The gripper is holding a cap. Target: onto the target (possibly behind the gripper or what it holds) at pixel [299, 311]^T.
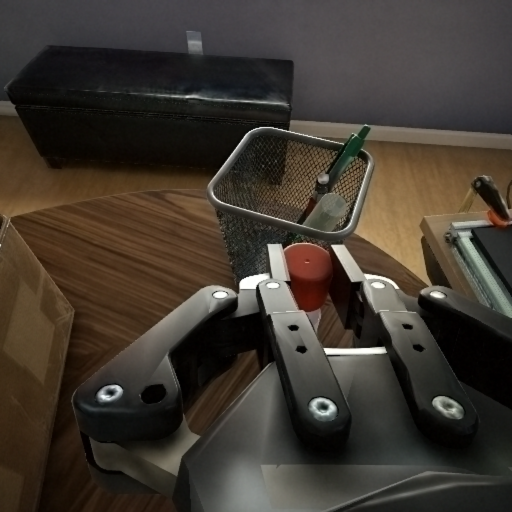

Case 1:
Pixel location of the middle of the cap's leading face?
(300,291)

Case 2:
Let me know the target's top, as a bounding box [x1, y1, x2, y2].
[277, 293, 321, 331]

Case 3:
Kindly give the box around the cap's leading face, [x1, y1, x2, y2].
[274, 271, 327, 312]

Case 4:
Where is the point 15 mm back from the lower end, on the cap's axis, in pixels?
(304,270)

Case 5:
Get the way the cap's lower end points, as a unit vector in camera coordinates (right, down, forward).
[-0.04, 0.70, 0.71]

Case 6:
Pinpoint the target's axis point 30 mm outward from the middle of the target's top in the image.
(307,279)

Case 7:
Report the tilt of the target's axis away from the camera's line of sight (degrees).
31.5

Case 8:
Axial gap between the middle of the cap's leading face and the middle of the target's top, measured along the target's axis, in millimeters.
19 mm

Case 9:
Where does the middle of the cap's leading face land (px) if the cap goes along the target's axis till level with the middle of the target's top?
(296,311)
